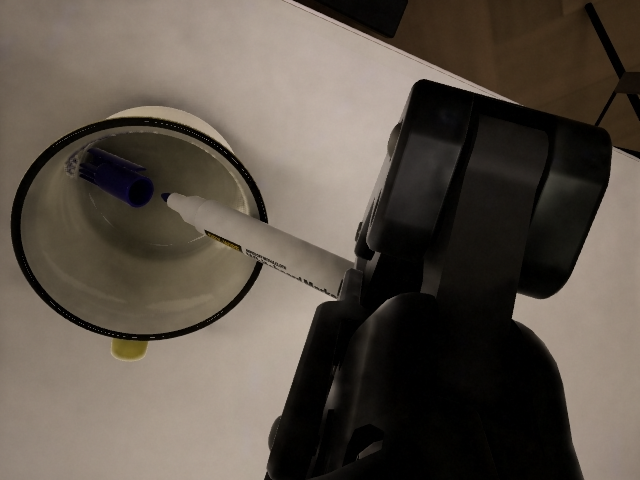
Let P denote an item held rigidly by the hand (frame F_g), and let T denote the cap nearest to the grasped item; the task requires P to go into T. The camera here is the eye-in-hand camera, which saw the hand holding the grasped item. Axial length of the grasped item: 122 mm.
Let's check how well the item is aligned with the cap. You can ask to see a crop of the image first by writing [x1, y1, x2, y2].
[80, 120, 210, 250]
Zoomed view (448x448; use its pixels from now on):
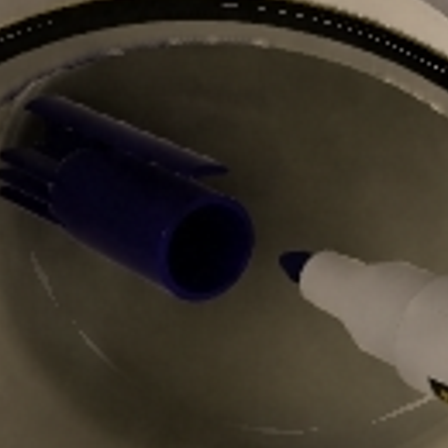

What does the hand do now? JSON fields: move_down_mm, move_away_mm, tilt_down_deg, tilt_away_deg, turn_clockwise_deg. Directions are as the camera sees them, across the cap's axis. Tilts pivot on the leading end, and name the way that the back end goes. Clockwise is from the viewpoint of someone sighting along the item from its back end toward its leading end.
{"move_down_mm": 3.3, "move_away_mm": 5.5, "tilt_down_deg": 0, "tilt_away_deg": 0, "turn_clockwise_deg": 0}
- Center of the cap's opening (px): (208, 249)
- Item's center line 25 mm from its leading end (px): (419, 322)
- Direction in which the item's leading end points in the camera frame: [-0.83, -0.36, 0.42]
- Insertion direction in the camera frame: [-0.83, -0.37, 0.43]
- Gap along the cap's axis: 18.6 mm
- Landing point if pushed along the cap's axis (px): (190, 213)
